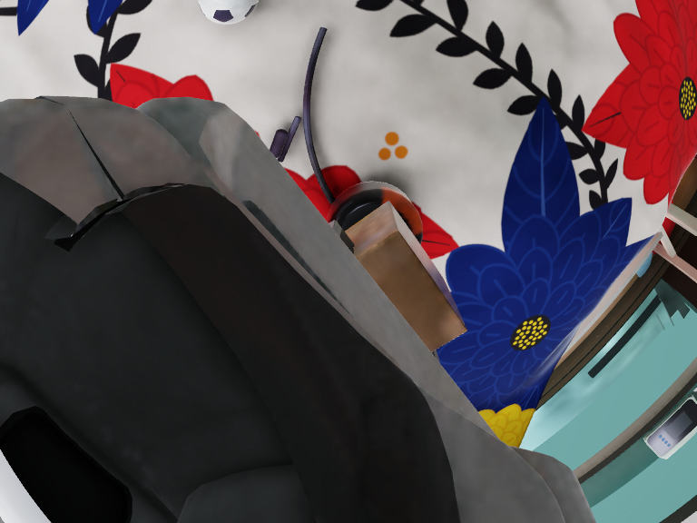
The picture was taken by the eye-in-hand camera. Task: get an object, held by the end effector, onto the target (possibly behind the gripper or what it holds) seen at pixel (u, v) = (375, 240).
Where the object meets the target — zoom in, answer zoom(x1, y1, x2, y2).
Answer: zoom(270, 140, 500, 370)
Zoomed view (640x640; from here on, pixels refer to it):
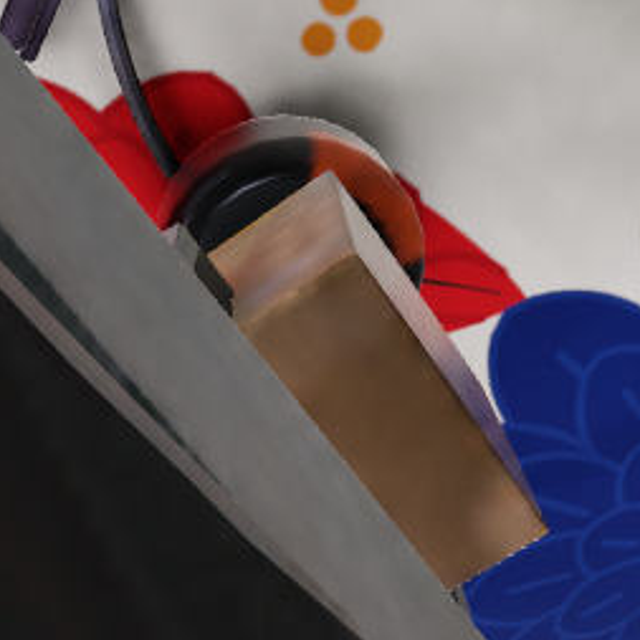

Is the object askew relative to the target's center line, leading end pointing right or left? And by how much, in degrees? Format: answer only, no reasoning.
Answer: Right, 4°

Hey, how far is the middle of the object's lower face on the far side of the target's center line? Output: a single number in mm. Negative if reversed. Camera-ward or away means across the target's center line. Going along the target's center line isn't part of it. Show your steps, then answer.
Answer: Leading end at (295, 359), target at (293, 279)
Gap along the axis ≈ 15.8 mm
Pushed straight on, it lands at (285, 323)
Its miss has a component of 40.3 px to the far side
Scale that way ≈ 3.95 px/mm
Offset = 40.3 / 3.95 = 10.2 mm
=> +10.2

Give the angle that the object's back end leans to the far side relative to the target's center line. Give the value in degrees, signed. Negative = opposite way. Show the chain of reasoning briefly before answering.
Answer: If it were straight, the object would be seen about 32° from end-on
It's seen about 23° from end-on
Its back end leans 32 - 23 = 9° to the near side, so its leading end points to the far side
=> -9
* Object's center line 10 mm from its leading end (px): (296, 378)
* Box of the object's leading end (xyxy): [100, 167, 483, 522]
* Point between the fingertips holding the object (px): (293, 432)
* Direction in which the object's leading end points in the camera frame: [0.05, -0.38, 0.93]
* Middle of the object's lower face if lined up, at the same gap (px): (304, 312)
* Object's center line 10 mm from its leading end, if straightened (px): (302, 384)
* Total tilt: 10°
